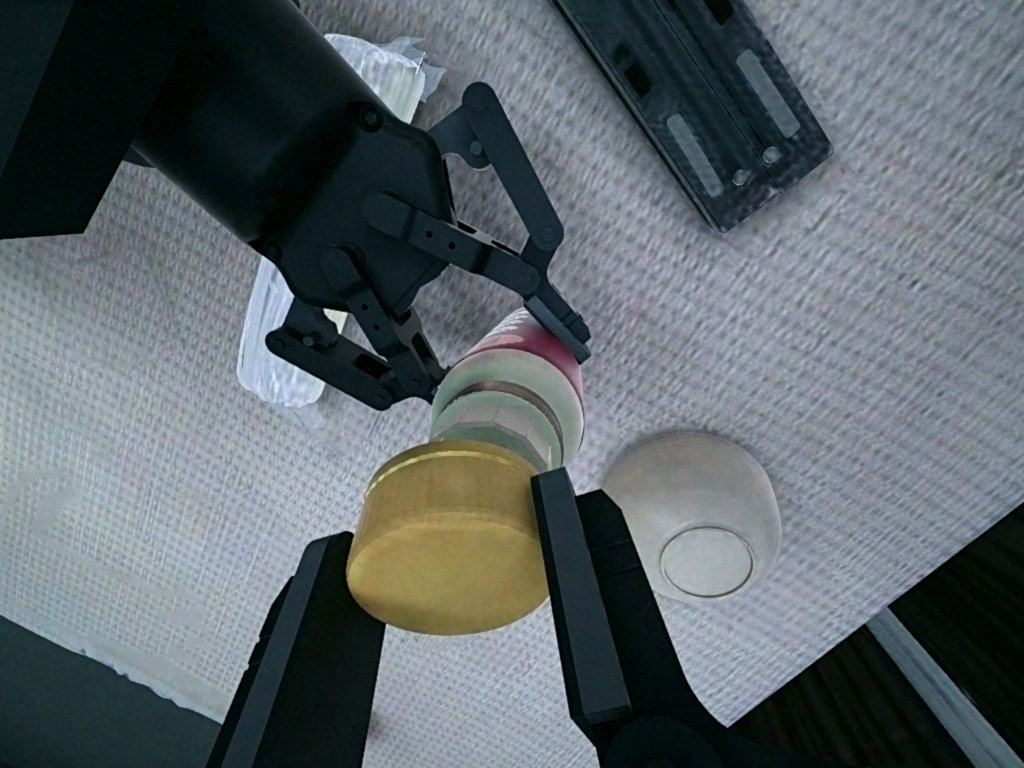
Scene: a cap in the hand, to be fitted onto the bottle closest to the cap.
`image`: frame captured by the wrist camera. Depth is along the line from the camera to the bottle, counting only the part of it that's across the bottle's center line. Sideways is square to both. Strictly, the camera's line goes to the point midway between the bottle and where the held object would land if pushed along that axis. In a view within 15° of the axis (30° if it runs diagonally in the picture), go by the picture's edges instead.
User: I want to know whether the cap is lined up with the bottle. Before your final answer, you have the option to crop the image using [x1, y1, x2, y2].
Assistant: [300, 360, 580, 640]
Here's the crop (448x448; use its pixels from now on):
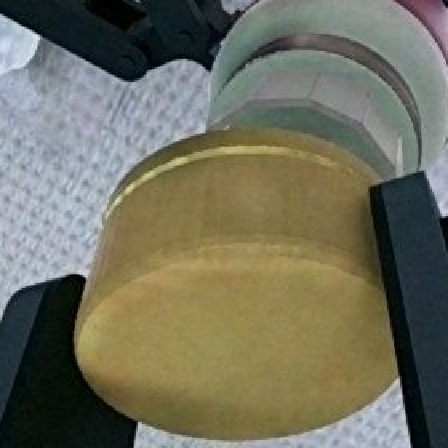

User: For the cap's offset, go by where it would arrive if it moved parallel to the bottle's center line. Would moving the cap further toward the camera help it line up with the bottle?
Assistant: No

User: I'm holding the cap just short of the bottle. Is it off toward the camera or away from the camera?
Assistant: It's off toward the camera.

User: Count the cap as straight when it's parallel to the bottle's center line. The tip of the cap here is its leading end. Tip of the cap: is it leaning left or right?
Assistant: Left.

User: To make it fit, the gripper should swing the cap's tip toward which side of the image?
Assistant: Right

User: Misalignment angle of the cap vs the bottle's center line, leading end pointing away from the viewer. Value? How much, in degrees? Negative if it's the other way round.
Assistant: -10

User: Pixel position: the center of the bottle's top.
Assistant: [293, 196]

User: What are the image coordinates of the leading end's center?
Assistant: [254, 235]

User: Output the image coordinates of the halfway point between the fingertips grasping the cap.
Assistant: [245, 307]

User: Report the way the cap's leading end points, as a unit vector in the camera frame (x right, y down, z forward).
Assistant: [-0.07, -0.55, 0.83]

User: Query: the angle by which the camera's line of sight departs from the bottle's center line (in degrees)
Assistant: 34

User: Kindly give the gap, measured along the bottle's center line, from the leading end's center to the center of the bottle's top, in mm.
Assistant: 13

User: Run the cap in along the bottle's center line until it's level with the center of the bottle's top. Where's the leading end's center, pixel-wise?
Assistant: [275, 185]

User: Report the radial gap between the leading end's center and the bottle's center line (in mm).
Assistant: 3
